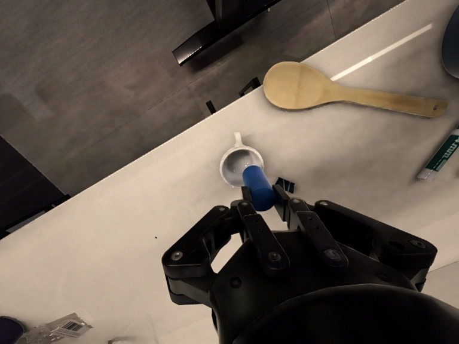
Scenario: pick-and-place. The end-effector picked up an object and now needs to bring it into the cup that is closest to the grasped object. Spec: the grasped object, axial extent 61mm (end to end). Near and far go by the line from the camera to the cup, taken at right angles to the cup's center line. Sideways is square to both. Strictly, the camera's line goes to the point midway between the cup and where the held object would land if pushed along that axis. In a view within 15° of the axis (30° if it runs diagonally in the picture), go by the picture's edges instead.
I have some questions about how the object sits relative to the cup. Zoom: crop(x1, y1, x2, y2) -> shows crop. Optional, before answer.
crop(190, 120, 290, 220)
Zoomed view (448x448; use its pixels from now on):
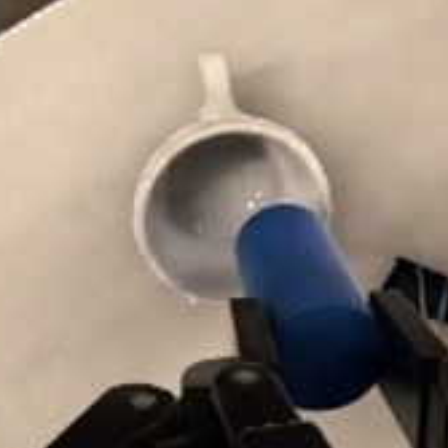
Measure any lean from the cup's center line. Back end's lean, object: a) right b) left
b
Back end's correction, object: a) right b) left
a
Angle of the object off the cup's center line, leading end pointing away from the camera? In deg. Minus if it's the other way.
-2
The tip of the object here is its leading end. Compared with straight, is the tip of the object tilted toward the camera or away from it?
The tip is tilted 2° toward the camera.
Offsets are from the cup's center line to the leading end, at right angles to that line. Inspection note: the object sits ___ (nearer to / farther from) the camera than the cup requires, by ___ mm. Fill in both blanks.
Farther from, 11 mm
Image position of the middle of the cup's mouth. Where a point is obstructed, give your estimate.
(235, 221)
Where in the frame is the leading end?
(281, 247)
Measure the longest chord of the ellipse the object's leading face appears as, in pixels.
96
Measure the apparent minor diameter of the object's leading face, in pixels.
85
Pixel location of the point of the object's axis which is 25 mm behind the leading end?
(296, 286)
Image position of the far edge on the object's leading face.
(300, 285)
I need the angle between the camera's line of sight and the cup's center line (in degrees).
21
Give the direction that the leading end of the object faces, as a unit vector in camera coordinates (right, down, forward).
[-0.02, -0.40, 0.92]
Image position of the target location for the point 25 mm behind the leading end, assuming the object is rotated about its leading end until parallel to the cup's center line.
(300, 281)
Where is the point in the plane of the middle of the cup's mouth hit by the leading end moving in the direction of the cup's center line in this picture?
(276, 238)
